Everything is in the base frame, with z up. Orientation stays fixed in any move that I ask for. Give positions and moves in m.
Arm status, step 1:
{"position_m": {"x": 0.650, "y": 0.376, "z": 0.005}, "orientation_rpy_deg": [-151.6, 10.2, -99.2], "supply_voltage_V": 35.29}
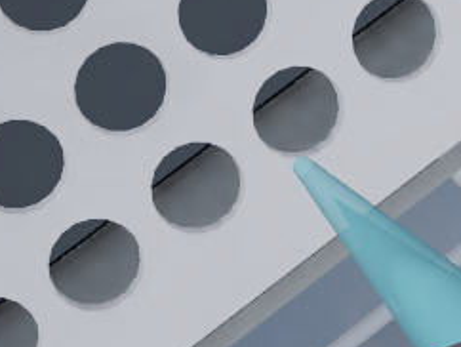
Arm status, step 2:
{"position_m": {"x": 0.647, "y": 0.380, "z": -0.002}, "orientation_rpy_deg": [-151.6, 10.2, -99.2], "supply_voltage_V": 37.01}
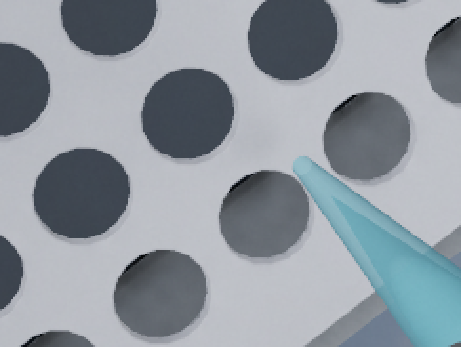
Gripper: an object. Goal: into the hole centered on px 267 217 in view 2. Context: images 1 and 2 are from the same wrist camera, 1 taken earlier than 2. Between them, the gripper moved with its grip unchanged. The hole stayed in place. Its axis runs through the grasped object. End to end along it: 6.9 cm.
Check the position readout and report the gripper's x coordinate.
0.647
